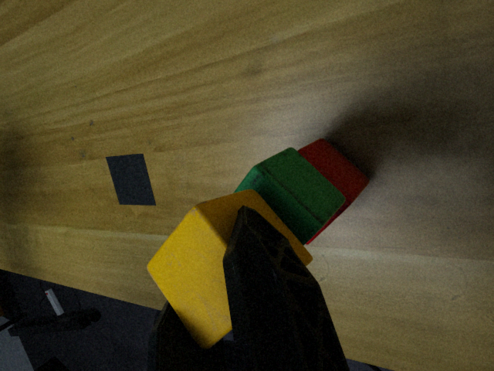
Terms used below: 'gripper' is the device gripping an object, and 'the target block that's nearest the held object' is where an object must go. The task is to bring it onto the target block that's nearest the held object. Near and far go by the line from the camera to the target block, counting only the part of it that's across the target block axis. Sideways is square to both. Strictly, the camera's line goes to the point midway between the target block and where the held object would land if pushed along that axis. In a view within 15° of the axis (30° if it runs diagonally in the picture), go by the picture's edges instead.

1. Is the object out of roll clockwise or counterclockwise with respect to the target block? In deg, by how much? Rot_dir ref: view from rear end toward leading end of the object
Clockwise, 1 degree

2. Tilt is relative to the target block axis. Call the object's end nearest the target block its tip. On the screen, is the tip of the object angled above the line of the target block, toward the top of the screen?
No

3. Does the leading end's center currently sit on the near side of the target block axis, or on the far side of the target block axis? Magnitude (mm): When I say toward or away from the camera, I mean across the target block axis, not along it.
Far side, 5.2 mm

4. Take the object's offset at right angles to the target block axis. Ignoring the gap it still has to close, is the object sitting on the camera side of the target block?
No

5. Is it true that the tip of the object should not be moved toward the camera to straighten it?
No

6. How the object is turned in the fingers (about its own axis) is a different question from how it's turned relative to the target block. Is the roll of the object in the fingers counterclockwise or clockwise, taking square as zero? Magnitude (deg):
Counterclockwise, 1 degree
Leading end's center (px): (255, 248)
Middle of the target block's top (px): (261, 224)
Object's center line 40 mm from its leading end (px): (198, 280)
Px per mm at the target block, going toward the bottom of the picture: 2.2
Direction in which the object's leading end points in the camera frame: [0.53, -0.14, 0.83]

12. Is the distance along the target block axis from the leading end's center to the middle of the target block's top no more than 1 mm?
No
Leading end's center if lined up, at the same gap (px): (252, 230)
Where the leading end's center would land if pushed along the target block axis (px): (264, 241)
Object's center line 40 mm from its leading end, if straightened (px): (199, 298)
